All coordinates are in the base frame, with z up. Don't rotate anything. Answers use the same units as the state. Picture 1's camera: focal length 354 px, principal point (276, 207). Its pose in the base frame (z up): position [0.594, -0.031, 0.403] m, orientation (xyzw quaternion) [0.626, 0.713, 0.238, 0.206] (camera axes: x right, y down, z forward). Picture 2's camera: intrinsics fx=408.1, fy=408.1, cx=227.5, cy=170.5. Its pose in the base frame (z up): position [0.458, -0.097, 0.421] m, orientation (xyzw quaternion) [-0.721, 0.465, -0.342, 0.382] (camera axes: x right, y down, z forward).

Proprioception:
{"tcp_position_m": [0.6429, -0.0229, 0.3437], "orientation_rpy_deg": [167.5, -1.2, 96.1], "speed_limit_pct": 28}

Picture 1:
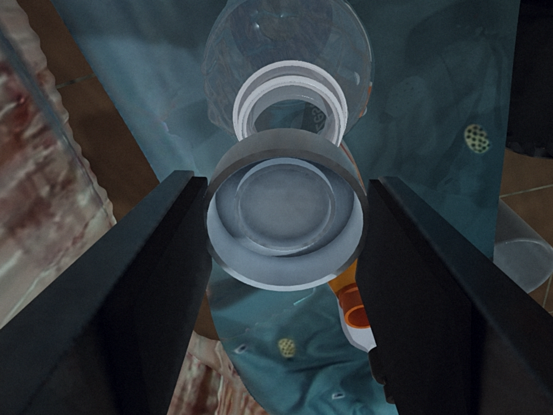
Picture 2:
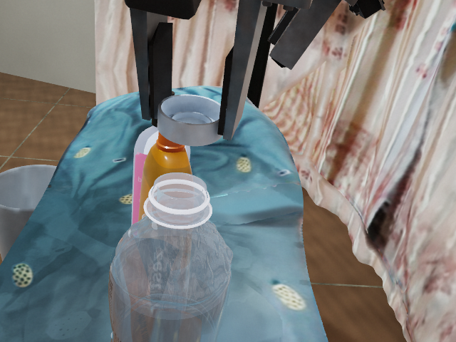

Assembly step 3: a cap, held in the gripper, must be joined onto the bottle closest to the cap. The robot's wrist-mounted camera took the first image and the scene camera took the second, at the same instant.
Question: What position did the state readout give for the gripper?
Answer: [0.6429, -0.0229, 0.3437]
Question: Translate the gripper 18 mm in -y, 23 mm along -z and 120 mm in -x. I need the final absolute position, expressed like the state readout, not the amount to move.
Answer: [0.5229, -0.0409, 0.3207]
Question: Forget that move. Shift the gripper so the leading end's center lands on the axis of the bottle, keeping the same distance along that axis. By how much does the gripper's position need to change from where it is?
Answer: [0.0022, 0.0034, 0.0000]
